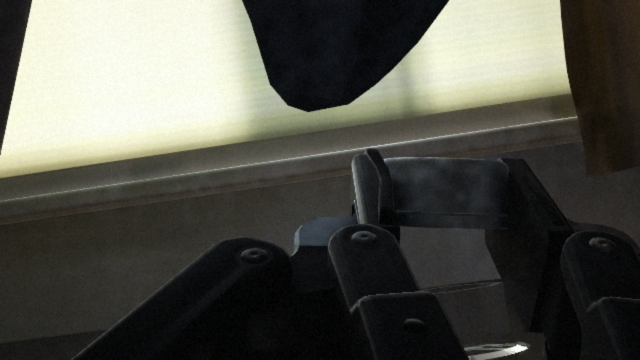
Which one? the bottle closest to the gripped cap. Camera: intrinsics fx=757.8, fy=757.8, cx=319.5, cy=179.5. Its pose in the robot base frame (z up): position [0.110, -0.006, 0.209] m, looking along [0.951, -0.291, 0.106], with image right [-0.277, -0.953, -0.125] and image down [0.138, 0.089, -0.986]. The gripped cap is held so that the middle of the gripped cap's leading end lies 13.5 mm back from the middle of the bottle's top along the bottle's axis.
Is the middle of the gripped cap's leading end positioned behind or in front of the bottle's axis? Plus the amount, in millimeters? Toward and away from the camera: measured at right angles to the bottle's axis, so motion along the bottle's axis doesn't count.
Hard to tell from this view: probably between 5 mm in front and 11 mm behind. A closer look or another angle would help.

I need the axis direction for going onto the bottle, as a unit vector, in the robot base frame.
[0.00, 0.00, -1.00]

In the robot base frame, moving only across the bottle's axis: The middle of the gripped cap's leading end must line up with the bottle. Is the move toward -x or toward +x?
-x

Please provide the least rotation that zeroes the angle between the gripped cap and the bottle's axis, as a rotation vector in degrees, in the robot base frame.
[-7, 7, 0]

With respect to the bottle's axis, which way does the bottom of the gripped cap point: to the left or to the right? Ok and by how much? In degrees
left, 10°

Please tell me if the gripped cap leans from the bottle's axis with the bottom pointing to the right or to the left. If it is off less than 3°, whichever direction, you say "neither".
left

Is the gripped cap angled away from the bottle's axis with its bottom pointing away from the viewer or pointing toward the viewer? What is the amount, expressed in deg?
away, 4°

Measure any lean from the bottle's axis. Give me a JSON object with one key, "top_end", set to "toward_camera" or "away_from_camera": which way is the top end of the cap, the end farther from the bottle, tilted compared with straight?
{"top_end": "toward_camera"}

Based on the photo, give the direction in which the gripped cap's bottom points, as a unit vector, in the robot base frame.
[0.13, 0.12, -0.98]
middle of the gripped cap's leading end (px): (440, 225)
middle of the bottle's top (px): (447, 288)
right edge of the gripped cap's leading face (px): (508, 228)
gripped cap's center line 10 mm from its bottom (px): (441, 179)
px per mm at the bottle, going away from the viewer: 0.3
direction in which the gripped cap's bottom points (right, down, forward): [-0.03, 1.00, -0.02]
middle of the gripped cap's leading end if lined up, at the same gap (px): (438, 225)
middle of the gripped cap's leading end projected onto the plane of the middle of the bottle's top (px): (449, 288)
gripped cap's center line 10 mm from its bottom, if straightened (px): (434, 180)
